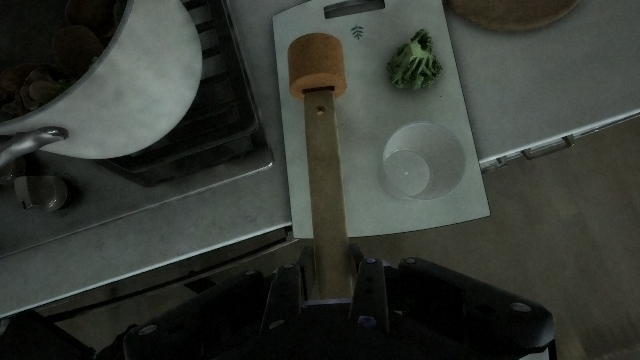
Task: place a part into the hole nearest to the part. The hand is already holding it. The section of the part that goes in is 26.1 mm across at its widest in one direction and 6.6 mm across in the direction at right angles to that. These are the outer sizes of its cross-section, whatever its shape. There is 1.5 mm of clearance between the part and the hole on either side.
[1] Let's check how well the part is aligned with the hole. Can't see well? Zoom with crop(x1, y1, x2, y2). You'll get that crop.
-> crop(260, 40, 430, 210)
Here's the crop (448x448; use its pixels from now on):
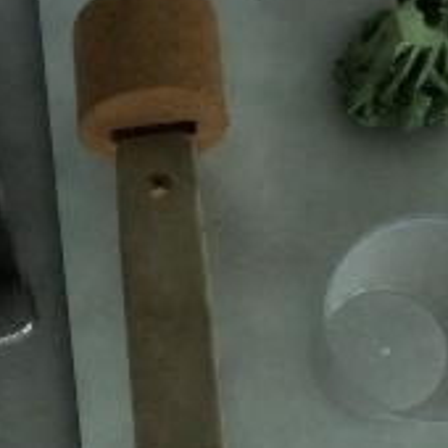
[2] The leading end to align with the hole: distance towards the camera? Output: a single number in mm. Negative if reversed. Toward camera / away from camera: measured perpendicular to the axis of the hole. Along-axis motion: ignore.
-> -3
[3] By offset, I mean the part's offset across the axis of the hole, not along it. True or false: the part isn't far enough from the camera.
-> True
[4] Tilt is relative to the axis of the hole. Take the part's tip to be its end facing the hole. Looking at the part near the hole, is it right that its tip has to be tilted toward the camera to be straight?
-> Yes
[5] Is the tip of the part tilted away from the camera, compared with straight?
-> Yes
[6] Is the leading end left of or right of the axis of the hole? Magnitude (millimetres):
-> 0 mm
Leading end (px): (153, 138)
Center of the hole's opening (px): (153, 132)
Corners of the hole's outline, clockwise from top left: (107, 130), (196, 119), (197, 134), (112, 144)
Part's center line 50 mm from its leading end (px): (165, 277)
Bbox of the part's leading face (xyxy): [120, 129, 187, 147]
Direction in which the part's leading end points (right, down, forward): [-0.07, -0.95, 0.32]
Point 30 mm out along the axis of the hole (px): (159, 218)
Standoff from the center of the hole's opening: 4 mm
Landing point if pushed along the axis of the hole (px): (152, 128)
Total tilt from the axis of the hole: 9 degrees
